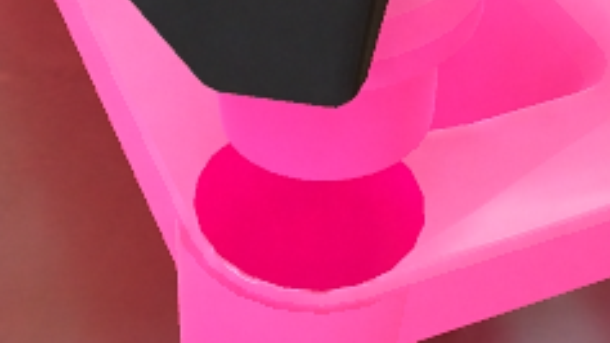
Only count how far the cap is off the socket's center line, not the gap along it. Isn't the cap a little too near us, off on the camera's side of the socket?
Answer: No

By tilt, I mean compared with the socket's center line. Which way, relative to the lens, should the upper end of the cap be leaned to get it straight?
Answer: Toward the lens

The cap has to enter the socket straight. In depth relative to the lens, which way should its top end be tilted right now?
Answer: Toward the lens

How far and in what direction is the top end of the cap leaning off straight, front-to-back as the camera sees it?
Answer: 2° away from the camera

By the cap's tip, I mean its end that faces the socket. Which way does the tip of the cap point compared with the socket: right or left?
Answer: Right

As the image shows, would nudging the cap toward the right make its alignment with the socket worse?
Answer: Yes
